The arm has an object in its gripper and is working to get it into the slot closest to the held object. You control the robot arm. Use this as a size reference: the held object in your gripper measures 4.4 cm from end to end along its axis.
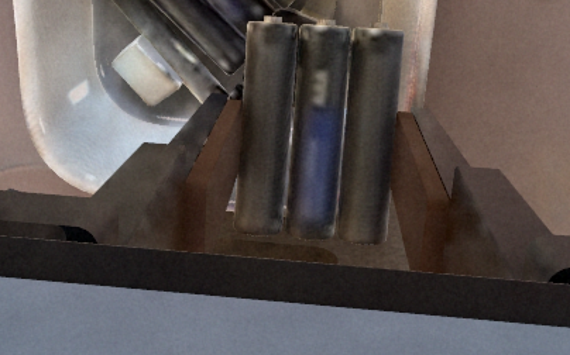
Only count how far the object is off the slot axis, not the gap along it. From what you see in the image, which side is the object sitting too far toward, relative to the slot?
The right

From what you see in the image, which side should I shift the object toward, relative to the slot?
The left

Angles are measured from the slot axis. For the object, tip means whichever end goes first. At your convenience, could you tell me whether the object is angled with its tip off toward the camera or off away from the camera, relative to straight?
Toward

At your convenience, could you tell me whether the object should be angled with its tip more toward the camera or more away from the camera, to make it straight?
Away

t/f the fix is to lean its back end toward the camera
true

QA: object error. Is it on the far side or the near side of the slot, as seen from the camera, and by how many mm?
Near side, 9 mm

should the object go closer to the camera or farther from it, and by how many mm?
farther from the camera, 9 mm

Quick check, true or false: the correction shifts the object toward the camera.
False
